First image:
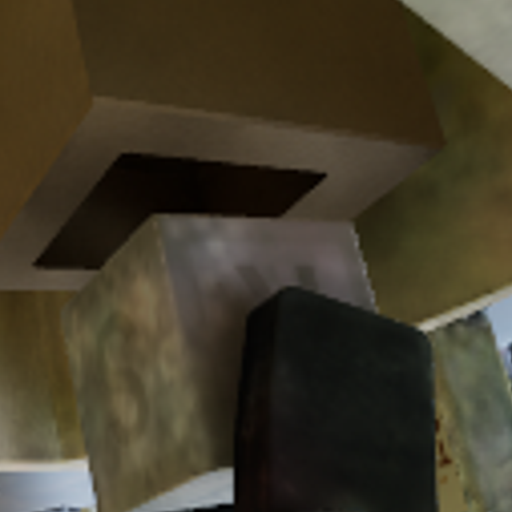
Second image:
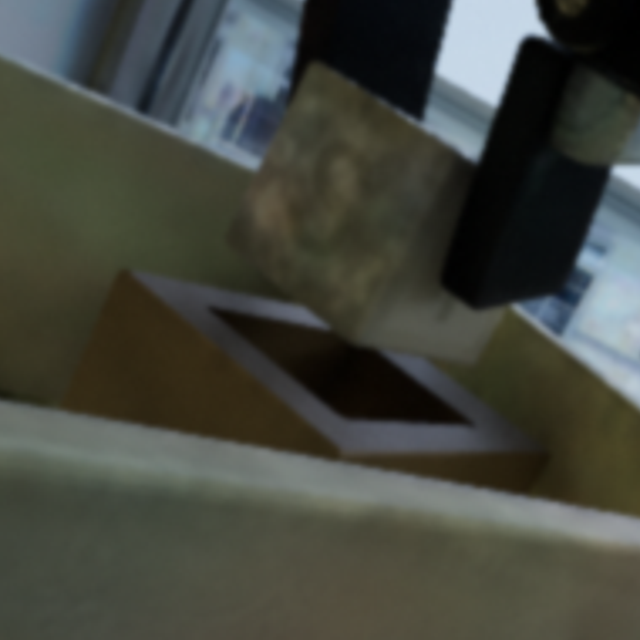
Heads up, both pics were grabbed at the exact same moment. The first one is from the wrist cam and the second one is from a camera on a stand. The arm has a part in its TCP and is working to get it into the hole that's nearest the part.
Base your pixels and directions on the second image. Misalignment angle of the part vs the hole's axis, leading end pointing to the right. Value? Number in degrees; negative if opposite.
-2

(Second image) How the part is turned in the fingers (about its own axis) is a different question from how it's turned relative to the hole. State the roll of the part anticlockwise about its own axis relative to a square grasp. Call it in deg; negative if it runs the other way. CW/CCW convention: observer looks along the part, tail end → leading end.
0

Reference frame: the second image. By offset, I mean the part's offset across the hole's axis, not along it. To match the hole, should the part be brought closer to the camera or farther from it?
Closer

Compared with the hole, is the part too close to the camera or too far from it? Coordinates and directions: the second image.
Too far
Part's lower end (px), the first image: (201, 265)
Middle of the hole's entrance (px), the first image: (176, 222)
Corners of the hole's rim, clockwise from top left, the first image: (121, 151), (331, 173), (215, 272), (29, 268)
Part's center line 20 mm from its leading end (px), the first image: (234, 408)
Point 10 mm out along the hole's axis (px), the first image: (191, 287)
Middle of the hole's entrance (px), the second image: (350, 370)
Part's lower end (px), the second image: (355, 310)
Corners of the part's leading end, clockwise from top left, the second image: (218, 241), (359, 282), (474, 369), (350, 347)
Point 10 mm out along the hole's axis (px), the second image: (378, 316)
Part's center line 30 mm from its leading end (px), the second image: (445, 141)
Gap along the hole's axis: 8.7 mm
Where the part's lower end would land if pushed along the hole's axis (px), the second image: (332, 357)
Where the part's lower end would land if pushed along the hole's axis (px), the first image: (187, 207)

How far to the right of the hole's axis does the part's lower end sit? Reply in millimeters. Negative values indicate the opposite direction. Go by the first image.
2.0
